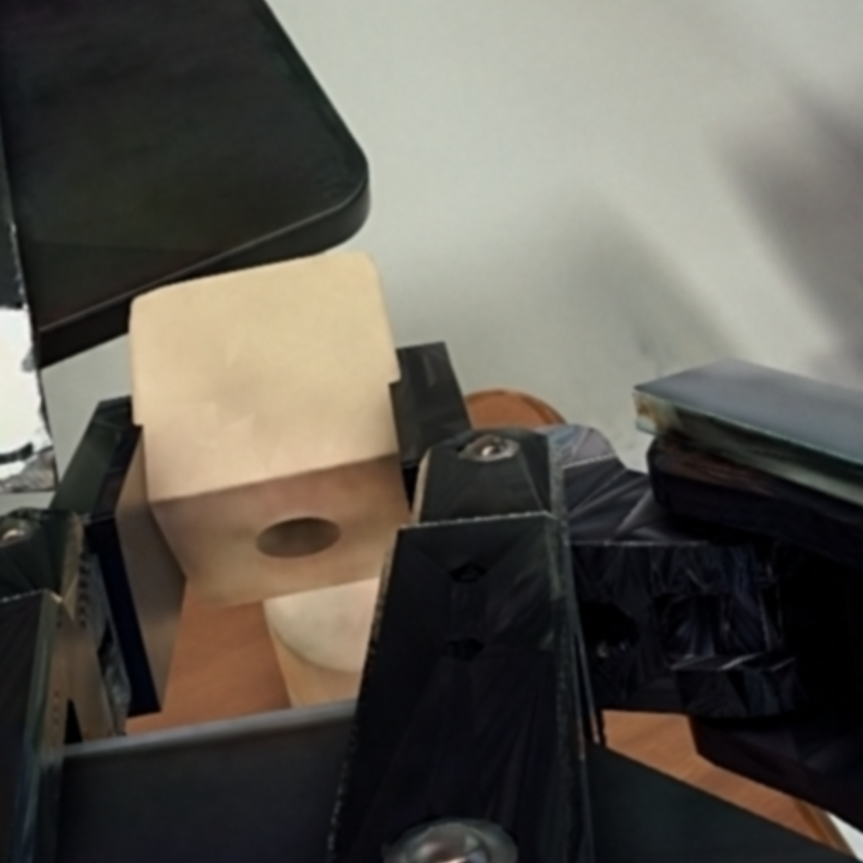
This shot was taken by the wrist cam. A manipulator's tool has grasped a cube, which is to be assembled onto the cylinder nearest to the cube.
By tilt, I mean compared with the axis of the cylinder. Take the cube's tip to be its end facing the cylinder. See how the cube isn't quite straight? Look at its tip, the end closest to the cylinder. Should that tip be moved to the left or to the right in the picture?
Left
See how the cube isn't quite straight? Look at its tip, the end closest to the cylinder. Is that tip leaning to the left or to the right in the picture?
Right
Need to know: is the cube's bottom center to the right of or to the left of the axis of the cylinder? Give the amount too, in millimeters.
Left, 4.7 mm
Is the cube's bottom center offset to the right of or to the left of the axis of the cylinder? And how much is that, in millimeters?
Left, 4.7 mm
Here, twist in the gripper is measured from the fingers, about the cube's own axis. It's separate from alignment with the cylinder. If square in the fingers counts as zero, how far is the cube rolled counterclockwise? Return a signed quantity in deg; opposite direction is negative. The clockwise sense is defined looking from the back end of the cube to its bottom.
0.9
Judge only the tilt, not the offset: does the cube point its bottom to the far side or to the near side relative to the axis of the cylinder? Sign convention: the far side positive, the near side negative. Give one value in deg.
-0.9
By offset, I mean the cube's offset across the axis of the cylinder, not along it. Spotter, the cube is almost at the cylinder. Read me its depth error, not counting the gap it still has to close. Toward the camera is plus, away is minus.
+4.5 mm
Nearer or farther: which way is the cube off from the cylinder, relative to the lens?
Nearer
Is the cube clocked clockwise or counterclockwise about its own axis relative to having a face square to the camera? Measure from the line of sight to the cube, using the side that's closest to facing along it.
Clockwise
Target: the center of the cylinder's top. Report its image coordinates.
(352, 577)
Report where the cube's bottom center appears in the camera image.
(303, 489)
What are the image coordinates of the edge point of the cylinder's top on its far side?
(337, 492)
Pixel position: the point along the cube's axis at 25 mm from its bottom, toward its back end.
(269, 389)
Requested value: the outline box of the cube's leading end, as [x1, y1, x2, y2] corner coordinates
[182, 375, 439, 614]
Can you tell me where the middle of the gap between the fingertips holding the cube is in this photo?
(288, 447)
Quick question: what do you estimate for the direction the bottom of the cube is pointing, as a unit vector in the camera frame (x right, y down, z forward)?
[0.16, 0.60, 0.78]
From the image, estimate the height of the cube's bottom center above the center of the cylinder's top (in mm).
41.0 mm
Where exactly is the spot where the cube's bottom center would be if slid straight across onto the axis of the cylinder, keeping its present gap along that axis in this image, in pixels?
(334, 452)
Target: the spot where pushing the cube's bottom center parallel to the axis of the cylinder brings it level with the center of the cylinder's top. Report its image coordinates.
(326, 610)
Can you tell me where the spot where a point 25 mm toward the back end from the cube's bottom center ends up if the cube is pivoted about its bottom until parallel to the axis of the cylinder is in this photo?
(284, 389)
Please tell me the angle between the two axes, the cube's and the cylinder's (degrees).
4.1°
